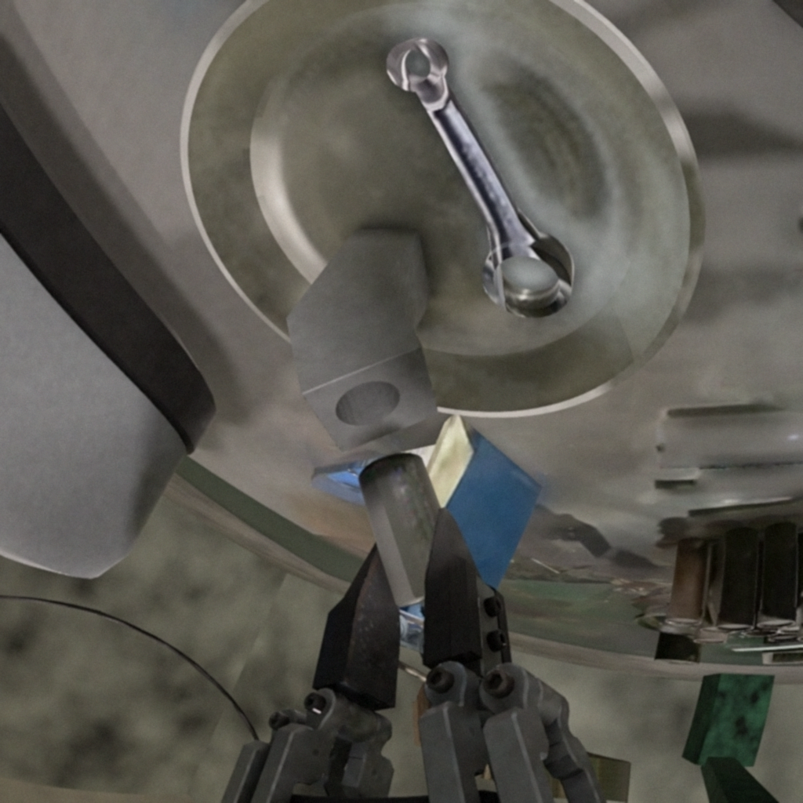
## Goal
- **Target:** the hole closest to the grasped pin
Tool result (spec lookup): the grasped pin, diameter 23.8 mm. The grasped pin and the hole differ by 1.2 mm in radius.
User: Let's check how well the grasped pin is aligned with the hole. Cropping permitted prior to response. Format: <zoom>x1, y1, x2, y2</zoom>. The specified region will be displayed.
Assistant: <zoom>200, 300, 470, 570</zoom>
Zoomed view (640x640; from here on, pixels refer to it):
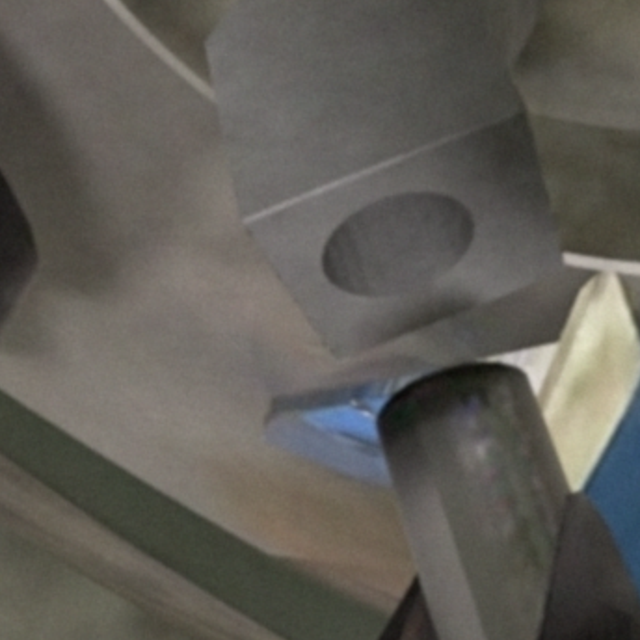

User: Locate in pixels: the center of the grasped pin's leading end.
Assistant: (451, 399)

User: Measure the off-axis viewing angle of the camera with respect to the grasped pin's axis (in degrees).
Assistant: 66°

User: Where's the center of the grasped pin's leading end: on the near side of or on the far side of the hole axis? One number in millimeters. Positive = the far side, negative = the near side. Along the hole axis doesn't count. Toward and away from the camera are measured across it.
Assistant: 0

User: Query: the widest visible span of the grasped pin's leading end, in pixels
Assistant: 162 px

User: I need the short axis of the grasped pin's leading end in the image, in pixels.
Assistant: 67 px

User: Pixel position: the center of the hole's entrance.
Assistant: (399, 247)

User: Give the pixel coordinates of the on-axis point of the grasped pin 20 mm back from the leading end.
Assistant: (492, 522)

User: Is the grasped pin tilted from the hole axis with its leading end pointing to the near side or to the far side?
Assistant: near side

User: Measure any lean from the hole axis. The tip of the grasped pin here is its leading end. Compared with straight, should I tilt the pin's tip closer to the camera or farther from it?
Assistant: Farther from the camera.

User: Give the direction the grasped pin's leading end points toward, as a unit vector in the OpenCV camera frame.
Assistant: [-0.30, -0.79, 0.54]

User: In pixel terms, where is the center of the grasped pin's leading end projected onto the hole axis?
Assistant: (453, 399)

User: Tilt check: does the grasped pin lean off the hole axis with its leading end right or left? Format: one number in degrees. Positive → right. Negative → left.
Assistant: 1

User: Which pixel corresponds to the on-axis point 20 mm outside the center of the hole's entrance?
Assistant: (433, 344)

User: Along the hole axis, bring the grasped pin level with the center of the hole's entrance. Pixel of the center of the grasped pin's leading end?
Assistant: (397, 246)
